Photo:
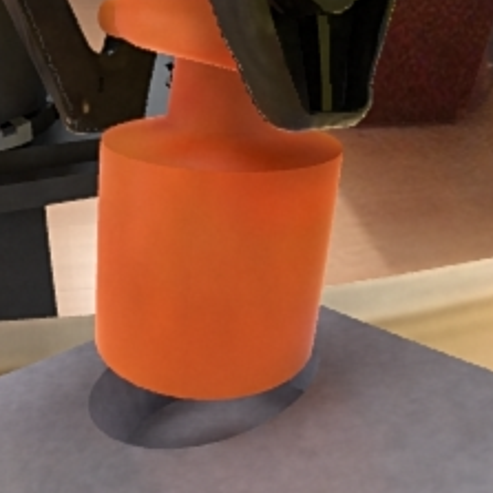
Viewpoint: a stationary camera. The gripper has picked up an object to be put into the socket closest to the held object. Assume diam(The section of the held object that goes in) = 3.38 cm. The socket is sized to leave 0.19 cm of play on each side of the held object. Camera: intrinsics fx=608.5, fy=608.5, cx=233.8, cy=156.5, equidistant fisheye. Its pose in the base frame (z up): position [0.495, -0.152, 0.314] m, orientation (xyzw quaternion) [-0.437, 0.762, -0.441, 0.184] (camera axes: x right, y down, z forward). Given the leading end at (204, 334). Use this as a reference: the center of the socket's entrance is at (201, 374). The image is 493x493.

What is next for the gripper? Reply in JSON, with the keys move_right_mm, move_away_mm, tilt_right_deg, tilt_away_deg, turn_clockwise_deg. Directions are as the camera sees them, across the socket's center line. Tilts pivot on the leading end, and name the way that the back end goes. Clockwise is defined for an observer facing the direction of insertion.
{"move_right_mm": -2.1, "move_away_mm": 0.6, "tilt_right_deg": -14, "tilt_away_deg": 6, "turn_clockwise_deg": 0}
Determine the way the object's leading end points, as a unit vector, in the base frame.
[-0.29, 0.13, -0.95]
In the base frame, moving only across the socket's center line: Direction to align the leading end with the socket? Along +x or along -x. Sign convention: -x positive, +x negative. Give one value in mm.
-1.2
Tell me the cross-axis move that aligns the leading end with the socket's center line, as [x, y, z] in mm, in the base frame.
[1.2, 1.7, -0.7]
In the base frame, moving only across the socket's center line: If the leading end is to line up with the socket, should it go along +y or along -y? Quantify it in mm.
+y, 1.7 mm
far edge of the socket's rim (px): (189, 325)
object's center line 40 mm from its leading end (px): (214, 68)
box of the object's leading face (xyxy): [95, 285, 312, 399]
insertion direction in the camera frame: [0.22, 0.96, 0.19]
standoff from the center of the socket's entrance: 7.2 mm
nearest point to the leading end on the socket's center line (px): (190, 335)
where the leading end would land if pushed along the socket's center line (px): (215, 372)
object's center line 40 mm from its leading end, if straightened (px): (138, 74)
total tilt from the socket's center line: 15.5°
